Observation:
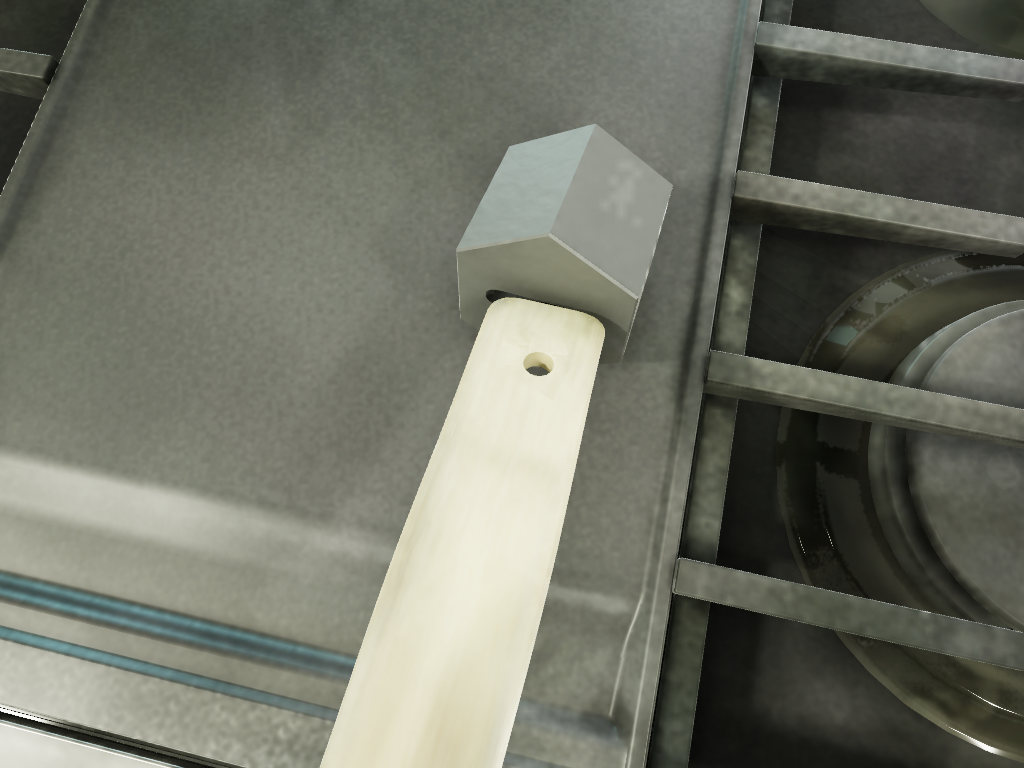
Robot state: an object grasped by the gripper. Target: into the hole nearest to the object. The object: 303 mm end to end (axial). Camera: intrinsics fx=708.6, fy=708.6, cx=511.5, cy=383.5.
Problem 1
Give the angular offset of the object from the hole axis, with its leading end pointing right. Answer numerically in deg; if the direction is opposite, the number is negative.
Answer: -3
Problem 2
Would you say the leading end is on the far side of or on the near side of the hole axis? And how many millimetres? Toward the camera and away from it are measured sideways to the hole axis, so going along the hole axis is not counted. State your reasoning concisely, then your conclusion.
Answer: Leading end at [549, 312], hole at [541, 309]
Gap along the axis ≈ 3.1 mm
Pushed straight in, it lands at [552, 302]
Its miss has a component of 11.2 px to the near side
Scale that way ≈ 2.76 px/mm
Offset = 11.2 / 2.76 = 4.1 mm
Final answer: near side, 4.1 mm
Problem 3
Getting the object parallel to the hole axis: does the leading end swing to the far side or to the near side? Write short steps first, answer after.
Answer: Leading end at [549, 312]
50 mm back along its center line: [491, 502]
If it were straight, that would be at [472, 508]
The difference has a component of 11.4 px to the near side
At about 2.07 px/mm, that's 11.4 / 2.07 = 5.5 mm
Its tail end leans asin(5.5 / 50) = 6° that way, so its leading end points to the far side
Final answer: near side
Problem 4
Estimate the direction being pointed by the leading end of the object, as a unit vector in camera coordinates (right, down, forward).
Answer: [0.24, -0.75, 0.62]
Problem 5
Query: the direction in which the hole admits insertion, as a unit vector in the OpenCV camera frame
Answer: [0.31, -0.79, 0.53]
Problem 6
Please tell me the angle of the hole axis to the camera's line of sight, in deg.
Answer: 52 deg
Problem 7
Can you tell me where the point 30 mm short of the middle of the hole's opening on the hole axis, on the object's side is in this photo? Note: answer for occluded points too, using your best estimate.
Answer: [499, 415]
